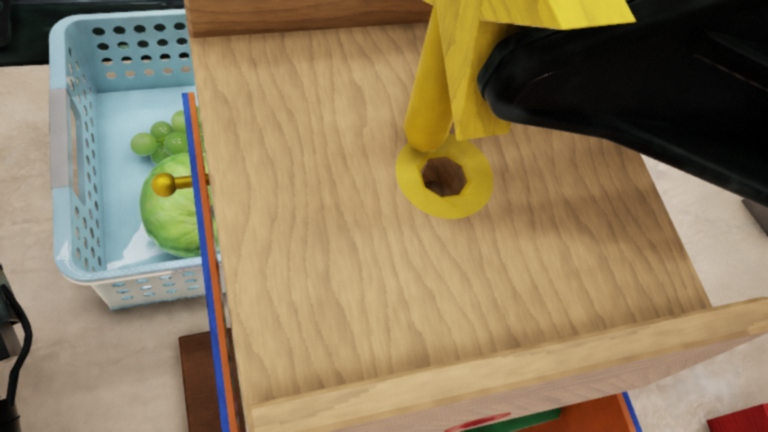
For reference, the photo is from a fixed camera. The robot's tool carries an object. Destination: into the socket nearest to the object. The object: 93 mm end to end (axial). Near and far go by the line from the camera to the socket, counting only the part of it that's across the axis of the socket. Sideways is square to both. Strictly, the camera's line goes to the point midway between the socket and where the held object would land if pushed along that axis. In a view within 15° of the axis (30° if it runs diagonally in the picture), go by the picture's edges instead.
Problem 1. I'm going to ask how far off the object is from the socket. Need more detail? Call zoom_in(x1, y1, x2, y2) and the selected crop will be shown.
zoom_in(320, 40, 520, 240)
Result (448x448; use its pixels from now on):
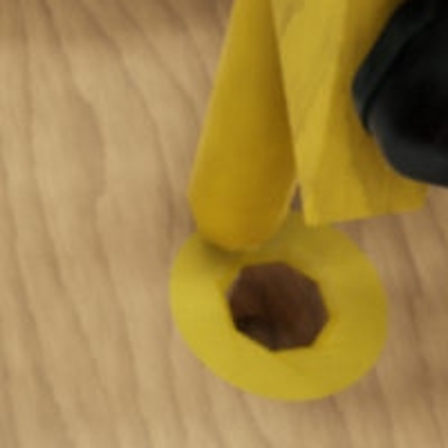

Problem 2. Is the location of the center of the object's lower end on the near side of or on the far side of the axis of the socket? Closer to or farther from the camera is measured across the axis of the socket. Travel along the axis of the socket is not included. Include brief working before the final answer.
Lower end at (231,221), socket at (280,300)
Gap along the axis ≈ 2.9 mm
Pushed straight in, it lands at (225,235)
Its miss has a component of 37.1 px to the far side
Scale that way ≈ 7.65 px/mm
Offset = 37.1 / 7.65 = 4.8 mm
Final answer: far side

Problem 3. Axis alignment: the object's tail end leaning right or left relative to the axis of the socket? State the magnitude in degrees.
3 degrees left

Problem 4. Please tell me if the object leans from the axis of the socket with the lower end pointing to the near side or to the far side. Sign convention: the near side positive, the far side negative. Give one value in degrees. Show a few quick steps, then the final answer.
If it were straight, the object would be seen about 36° from end-on
It's seen about 39° from end-on
Its tail end leans 39 - 36 = 3° to the far side, so its lower end points to the near side
Final answer: 3
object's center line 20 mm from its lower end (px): (269,93)
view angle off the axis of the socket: 34 degrees
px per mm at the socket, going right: 9.4
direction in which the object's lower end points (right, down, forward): [-0.13, 0.51, 0.85]
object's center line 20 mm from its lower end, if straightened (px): (277,103)
